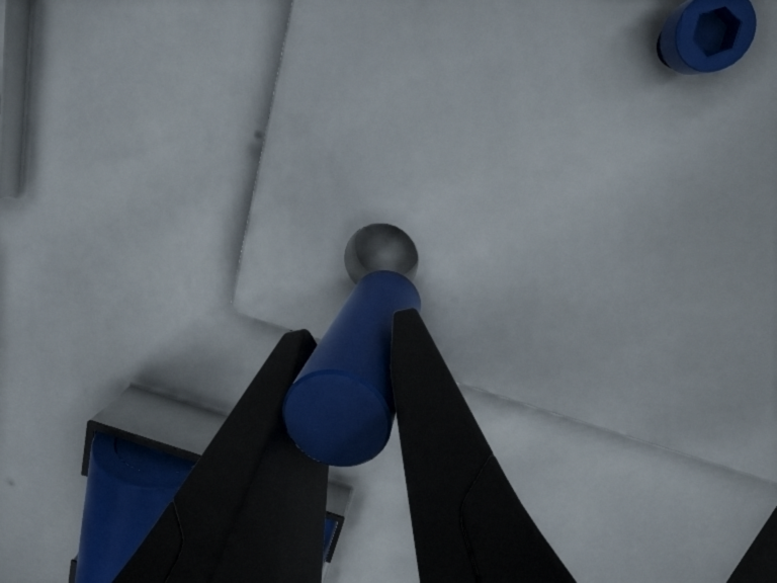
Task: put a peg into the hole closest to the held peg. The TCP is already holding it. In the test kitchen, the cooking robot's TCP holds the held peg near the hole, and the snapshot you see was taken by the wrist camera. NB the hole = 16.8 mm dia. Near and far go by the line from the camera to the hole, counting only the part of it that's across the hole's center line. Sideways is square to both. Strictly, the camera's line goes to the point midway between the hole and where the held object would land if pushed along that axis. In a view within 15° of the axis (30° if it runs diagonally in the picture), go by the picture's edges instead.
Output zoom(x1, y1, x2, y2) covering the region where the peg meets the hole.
zoom(240, 170, 520, 450)
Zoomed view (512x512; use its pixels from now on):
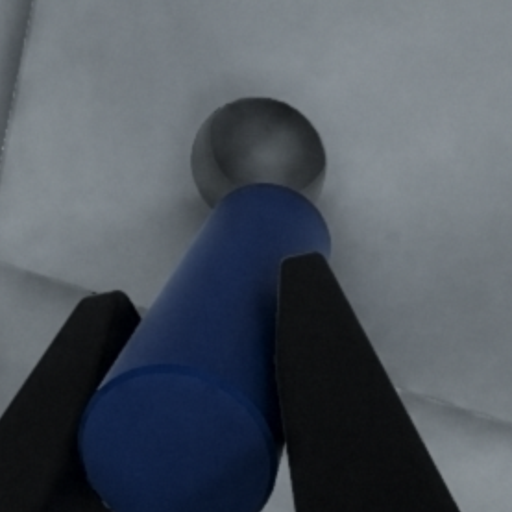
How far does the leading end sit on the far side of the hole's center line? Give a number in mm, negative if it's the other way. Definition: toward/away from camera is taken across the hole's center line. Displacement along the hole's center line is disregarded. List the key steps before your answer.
Leading end at [267, 243], hole at [258, 164]
Gap along the axis ≈ 2.8 mm
Pushed straight in, it lands at [270, 236]
Its miss has a component of 61.8 px away from the camera
Scale that way ≈ 7.54 px/mm
Offset = 61.8 / 7.54 = 8.2 mm
Answer: +8.2
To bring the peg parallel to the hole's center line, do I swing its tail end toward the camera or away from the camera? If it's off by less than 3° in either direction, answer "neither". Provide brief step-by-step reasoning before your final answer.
If it were straight, the peg would be seen about 20° from end-on
It's seen about 22° from end-on
Its tail end leans 22 - 20 = 2° away from the camera, so its leading end points toward the camera
Answer: neither
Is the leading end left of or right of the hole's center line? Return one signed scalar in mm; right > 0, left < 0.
+4.8
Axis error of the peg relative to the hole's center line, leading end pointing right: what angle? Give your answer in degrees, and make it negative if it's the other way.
+1
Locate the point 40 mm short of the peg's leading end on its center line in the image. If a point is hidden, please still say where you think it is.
[202, 399]
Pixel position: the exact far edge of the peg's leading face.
[244, 297]
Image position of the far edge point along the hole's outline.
[234, 223]
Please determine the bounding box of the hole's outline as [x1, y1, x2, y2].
[191, 97, 325, 228]
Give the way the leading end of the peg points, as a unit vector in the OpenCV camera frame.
[0.14, -0.32, 0.94]
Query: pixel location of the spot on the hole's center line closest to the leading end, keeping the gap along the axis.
[255, 170]
